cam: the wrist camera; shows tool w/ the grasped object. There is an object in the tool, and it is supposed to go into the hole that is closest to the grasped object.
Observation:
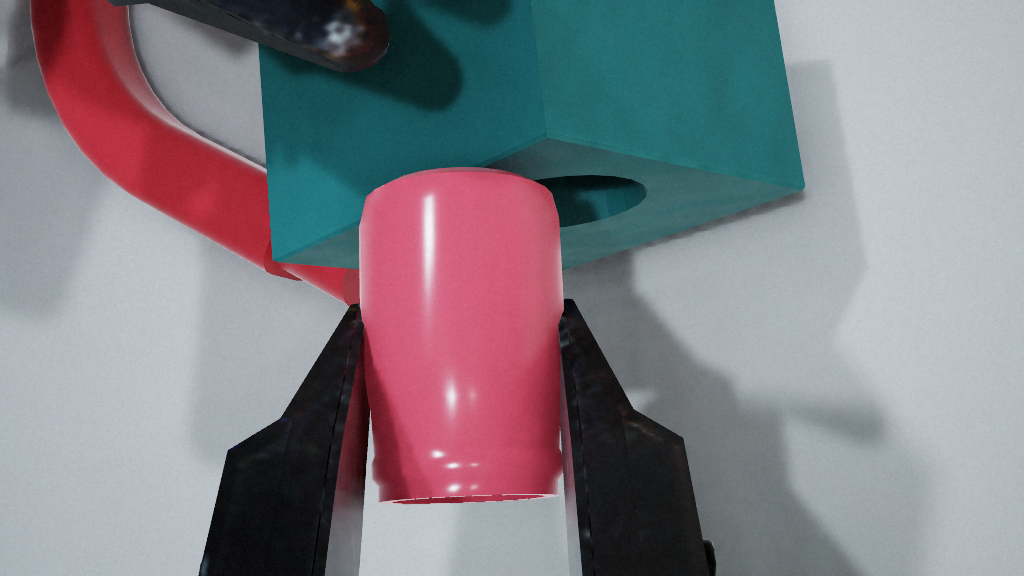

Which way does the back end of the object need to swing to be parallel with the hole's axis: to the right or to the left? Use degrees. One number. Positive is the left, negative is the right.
-3.7

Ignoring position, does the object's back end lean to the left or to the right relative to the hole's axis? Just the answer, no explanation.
left

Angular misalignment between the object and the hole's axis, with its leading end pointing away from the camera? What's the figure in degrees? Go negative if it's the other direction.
1.1

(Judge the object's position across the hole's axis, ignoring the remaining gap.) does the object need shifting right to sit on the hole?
yes

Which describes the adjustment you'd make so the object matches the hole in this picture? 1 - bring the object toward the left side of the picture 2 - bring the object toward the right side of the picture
2

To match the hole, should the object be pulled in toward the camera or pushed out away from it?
Pushed out

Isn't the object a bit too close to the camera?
Yes
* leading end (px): (458, 191)
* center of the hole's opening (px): (555, 204)
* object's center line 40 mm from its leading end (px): (468, 483)
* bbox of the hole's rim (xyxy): [462, 174, 647, 230]
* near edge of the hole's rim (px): (555, 177)
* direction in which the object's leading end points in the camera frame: [-0.04, -0.97, 0.22]
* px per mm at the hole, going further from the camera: 1.8
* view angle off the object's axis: 72.2°
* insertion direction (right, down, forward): [-0.11, -0.97, 0.20]
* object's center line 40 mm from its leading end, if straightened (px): (488, 482)
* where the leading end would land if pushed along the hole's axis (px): (457, 180)
